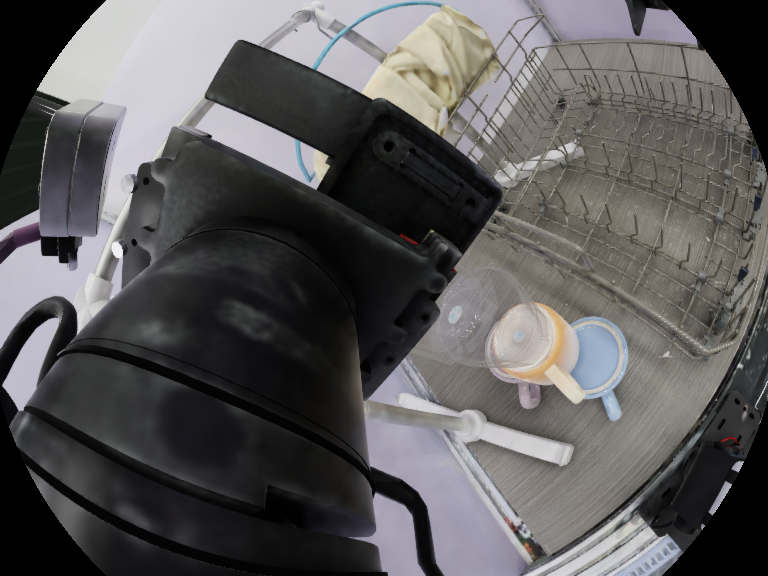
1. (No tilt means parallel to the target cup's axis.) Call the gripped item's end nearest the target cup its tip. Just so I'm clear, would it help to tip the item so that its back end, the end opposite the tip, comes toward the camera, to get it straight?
Yes
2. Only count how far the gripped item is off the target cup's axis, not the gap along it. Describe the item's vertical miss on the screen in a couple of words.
Too far down
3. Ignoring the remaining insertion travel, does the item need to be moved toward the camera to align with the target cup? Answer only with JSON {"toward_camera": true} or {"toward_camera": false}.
{"toward_camera": false}
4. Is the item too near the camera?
Yes
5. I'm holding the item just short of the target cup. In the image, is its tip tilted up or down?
Down
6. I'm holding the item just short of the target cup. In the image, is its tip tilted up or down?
Down
